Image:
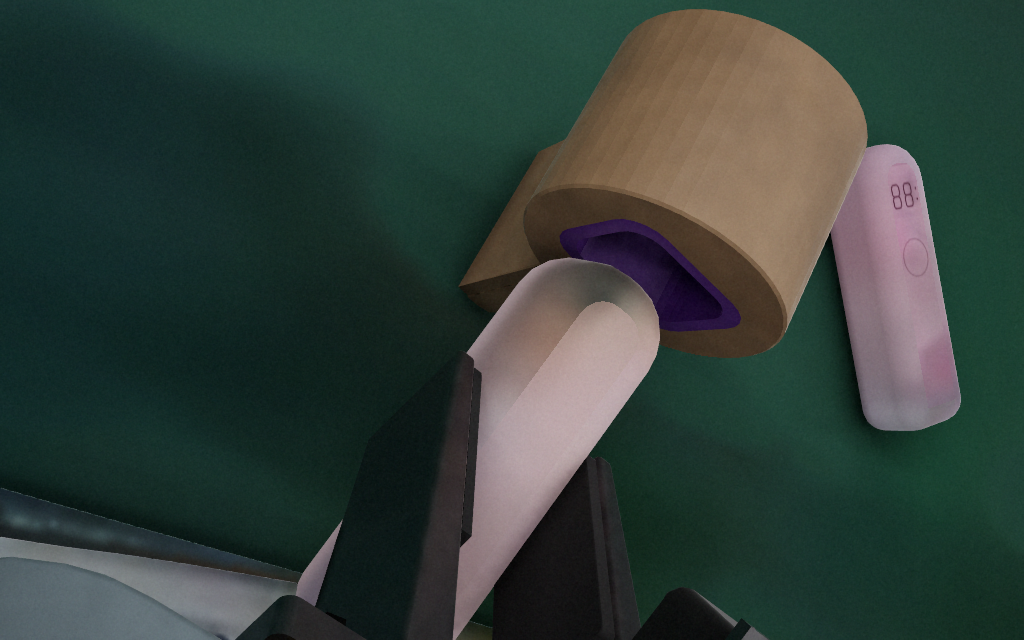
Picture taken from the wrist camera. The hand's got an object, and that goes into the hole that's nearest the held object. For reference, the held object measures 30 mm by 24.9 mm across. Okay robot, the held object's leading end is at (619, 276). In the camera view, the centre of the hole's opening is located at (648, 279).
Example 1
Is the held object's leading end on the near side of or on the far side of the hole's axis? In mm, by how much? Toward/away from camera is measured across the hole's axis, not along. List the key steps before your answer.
Leading end at (619, 276), hole at (648, 279)
Gap along the axis ≈ 3.0 mm
Pushed straight in, it lands at (625, 265)
Its miss has a component of 1.3 px to the near side
Scale that way ≈ 2.1 px/mm
Offset = 1.3 / 2.1 = 0.6 mm
Final answer: 0.6 mm to the near side
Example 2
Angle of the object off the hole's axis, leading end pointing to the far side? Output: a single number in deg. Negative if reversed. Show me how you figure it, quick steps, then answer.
If it were straight, the object would be seen about 64° from end-on
It's seen about 79° from end-on
Its rear end leans 79 - 64 = 15° to the far side, so its leading end points to the near side
Final answer: -15
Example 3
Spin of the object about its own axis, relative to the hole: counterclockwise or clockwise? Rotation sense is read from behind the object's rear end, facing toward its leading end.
counterclockwise
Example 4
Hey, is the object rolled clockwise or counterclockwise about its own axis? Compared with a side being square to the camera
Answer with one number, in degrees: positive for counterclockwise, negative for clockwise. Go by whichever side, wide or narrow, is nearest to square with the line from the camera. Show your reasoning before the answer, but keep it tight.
Across its leading end, its midline runs from (595, 255) to (642, 297)
Square to the camera, that would run from (591, 256) to (647, 296)
So it's rolled about 23° clockwise
Final answer: -23
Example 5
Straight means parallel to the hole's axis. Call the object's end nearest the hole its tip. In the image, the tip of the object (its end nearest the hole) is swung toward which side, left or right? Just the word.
right
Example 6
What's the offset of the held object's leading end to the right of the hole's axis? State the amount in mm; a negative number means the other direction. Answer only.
-5.8
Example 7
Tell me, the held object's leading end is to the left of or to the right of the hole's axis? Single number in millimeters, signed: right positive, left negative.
-5.8
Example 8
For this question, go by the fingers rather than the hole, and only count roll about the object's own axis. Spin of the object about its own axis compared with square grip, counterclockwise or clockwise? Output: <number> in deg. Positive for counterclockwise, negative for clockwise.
-2
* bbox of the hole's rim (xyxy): [576, 231, 722, 322]
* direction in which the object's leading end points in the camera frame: [0.59, -0.80, 0.11]
